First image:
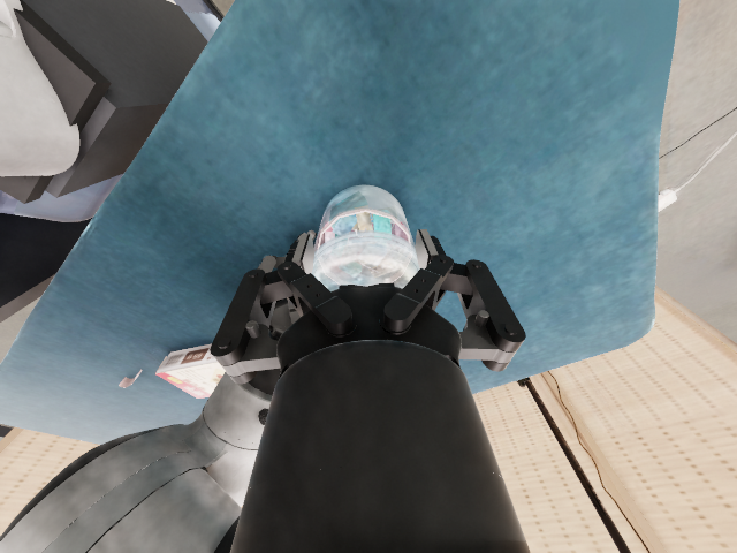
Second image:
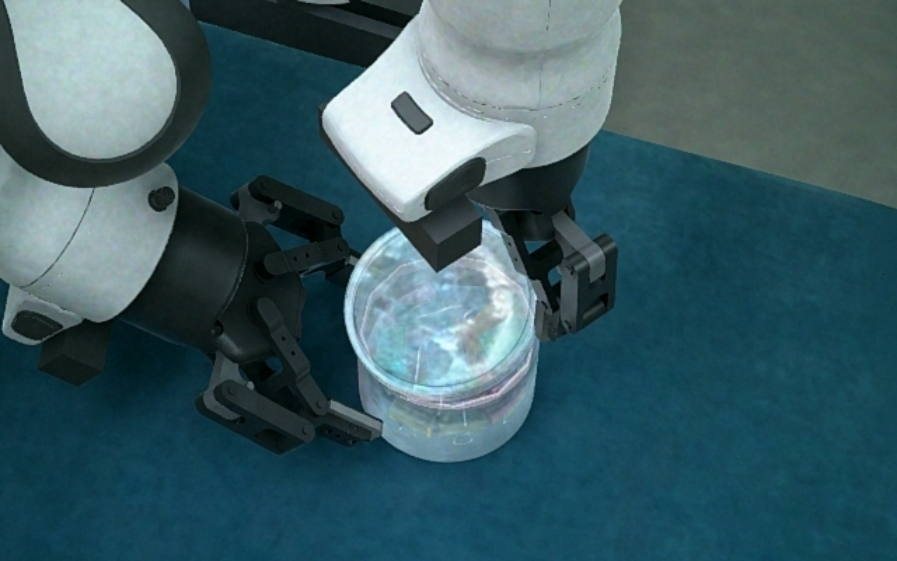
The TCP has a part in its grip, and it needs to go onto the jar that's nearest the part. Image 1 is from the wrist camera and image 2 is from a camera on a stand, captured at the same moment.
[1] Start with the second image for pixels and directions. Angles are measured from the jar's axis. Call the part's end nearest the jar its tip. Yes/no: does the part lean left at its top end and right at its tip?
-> yes

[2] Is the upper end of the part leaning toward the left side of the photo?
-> Yes

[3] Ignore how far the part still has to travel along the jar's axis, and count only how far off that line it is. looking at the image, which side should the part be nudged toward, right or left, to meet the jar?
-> right

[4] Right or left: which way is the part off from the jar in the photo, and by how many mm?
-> Left, 2 mm

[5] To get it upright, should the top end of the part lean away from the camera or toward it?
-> away

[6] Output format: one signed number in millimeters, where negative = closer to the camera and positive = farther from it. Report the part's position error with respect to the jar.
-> -3

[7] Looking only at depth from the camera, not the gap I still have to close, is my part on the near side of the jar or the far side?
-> It's on the near side.

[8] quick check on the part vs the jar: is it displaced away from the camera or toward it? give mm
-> toward the camera, 3 mm
